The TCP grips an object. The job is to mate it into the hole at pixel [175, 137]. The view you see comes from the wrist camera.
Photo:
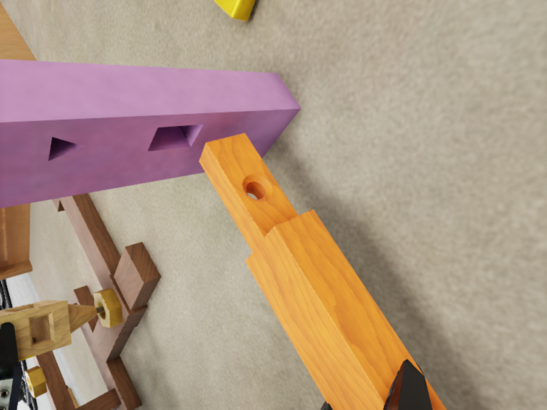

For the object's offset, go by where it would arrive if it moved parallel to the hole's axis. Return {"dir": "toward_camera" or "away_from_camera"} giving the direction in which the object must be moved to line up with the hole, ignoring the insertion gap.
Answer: {"dir": "toward_camera"}
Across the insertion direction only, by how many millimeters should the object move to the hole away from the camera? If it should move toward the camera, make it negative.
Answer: -10.4 mm
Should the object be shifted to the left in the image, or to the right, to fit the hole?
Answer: It should be shifted to the left.
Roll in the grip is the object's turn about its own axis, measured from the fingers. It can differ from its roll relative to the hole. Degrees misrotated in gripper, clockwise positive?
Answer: -11°
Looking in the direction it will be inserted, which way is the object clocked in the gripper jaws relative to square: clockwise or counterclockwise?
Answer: Counterclockwise
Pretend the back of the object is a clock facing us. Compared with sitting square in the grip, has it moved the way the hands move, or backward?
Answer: It has moved backward, 11°.
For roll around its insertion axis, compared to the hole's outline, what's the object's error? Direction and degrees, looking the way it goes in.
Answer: Counterclockwise 10°
